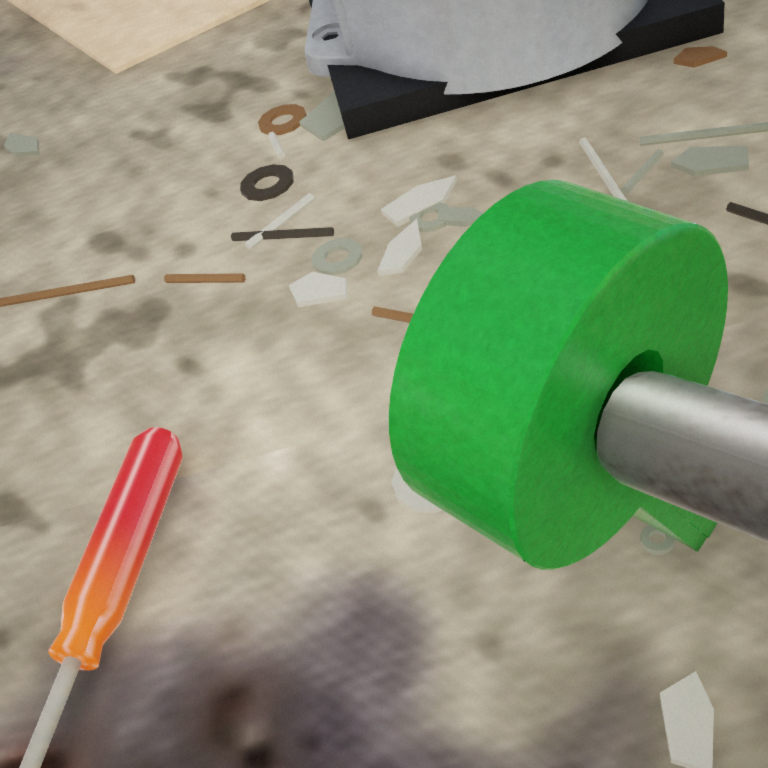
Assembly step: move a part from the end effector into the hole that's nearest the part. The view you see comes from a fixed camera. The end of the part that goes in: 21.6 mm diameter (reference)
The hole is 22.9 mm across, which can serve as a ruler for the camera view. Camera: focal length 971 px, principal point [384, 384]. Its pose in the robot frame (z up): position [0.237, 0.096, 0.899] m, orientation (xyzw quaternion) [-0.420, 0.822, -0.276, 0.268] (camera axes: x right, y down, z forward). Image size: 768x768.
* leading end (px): [628, 423]
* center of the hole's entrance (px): [629, 405]
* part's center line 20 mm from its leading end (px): [726, 457]
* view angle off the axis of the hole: 67°
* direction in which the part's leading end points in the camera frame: [-0.67, -0.27, 0.69]
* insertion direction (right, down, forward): [-0.71, -0.39, 0.59]
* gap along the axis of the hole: 2.7 mm
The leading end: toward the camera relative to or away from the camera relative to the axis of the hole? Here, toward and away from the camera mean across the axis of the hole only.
toward
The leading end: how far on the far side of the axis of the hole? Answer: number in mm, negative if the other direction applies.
-3.2
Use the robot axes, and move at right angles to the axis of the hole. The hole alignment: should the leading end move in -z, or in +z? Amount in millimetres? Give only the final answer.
-z, 0.8 mm
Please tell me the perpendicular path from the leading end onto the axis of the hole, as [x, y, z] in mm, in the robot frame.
[1.2, -4.2, -0.8]
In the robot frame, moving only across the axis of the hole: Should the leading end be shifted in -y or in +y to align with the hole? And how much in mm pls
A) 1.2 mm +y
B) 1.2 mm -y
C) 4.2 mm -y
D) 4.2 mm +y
C
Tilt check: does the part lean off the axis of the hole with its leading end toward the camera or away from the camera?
away
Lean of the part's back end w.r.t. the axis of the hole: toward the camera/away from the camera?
toward
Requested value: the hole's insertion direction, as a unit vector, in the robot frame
[0.96, 0.27, 0.00]
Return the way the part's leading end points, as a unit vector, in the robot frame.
[0.95, 0.27, -0.16]
